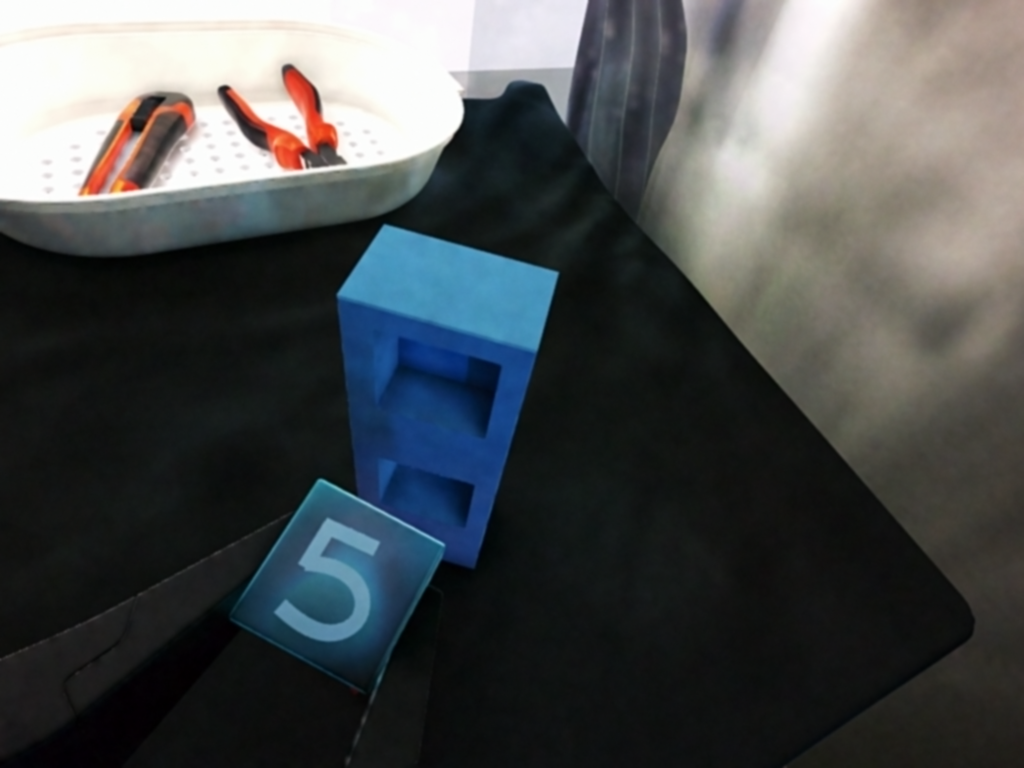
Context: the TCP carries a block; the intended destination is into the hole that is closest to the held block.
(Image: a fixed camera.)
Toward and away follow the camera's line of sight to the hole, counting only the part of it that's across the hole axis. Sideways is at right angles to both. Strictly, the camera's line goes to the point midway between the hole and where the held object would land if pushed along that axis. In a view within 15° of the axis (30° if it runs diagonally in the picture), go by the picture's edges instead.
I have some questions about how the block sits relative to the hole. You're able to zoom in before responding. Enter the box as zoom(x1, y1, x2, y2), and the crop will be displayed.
zoom(140, 190, 680, 730)
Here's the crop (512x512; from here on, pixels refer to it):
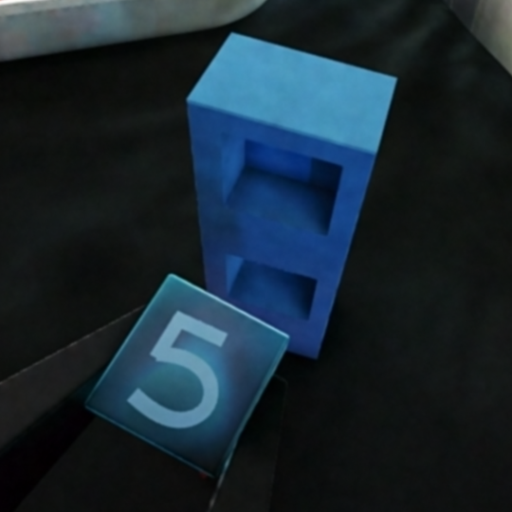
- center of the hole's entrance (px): (278, 188)
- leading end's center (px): (233, 314)
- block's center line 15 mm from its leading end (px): (199, 372)
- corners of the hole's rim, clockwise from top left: (220, 131), (343, 165), (327, 236), (223, 207)
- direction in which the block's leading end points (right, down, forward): [0.44, -0.81, 0.40]
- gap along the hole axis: 35.5 mm
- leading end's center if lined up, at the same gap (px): (231, 300)
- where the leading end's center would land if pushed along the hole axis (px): (279, 203)

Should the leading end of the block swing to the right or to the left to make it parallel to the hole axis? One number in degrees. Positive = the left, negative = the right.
+8

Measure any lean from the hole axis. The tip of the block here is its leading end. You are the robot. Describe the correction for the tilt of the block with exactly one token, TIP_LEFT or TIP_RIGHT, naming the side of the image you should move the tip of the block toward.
TIP_LEFT

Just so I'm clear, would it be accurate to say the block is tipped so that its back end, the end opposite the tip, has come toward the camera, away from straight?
No

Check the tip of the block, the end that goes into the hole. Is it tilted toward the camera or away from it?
Toward the camera

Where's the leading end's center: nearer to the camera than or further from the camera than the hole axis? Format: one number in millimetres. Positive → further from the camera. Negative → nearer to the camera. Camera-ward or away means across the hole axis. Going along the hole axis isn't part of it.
+6.5

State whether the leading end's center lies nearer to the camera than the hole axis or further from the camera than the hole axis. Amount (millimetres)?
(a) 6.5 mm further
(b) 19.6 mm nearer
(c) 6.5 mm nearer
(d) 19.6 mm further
a

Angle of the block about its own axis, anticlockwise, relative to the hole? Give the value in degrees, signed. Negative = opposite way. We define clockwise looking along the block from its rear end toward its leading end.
-5

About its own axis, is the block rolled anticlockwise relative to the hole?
no

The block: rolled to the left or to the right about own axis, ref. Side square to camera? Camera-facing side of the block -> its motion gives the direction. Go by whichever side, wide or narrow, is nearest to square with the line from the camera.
left

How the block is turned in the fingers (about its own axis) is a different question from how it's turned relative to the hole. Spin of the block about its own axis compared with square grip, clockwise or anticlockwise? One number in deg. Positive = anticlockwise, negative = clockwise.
-1
